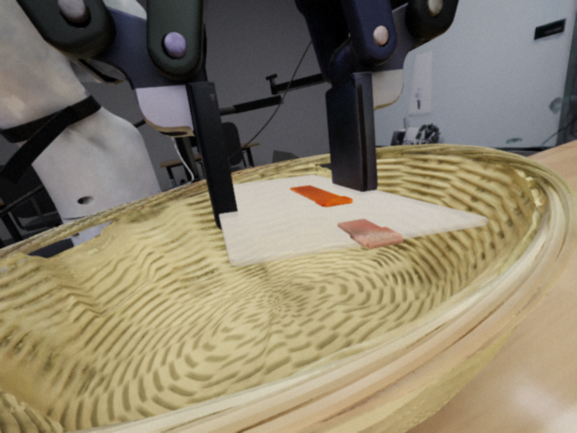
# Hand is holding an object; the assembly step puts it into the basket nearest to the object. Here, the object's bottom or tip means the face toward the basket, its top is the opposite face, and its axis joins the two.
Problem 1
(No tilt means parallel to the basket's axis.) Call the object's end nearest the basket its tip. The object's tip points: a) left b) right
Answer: a

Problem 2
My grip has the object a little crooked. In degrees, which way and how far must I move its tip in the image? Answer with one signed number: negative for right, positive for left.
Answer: -6.7°

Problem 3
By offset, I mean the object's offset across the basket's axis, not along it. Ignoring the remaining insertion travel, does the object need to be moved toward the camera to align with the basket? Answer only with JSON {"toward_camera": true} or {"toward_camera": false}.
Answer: {"toward_camera": false}

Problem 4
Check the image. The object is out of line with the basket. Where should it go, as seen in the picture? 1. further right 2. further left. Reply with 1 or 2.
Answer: 2

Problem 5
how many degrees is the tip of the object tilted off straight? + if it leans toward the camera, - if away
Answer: +4.0°

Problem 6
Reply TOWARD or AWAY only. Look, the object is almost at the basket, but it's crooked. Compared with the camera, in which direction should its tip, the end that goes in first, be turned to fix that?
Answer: AWAY

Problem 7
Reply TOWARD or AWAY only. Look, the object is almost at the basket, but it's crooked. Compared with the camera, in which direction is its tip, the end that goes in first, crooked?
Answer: TOWARD
